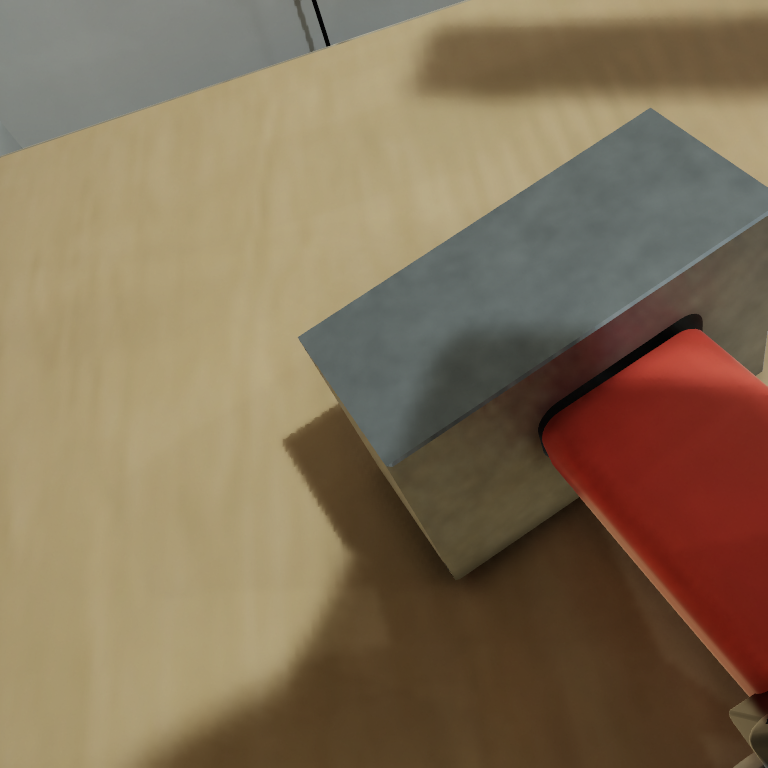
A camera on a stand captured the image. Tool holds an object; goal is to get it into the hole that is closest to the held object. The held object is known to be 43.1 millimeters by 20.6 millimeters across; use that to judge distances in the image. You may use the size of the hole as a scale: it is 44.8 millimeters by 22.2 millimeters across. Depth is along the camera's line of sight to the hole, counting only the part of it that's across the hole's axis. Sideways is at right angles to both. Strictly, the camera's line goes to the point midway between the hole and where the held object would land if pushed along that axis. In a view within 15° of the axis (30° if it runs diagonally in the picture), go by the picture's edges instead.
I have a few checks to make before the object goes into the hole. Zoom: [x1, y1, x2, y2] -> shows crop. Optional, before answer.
[328, 200, 768, 640]
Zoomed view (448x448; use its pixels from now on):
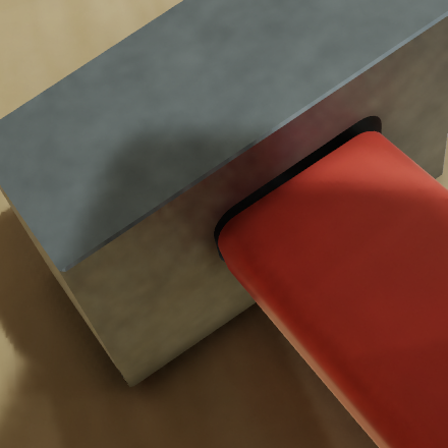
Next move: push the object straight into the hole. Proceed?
Not yet. Swing the object's rear end 9° away from the viewer, pivoting on its leading end. Turn it 3° clockwise, as seen from its rear end. Move the object 1.3 mm to the right and 1.4 mm toward the viewer. Then slide it straight in.
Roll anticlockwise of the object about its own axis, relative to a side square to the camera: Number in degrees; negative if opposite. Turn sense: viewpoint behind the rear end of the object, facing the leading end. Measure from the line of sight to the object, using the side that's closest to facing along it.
-16
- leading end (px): (303, 203)
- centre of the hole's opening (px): (299, 191)
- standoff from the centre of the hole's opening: 2.2 mm
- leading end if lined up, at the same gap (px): (306, 197)
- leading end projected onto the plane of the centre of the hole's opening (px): (297, 197)
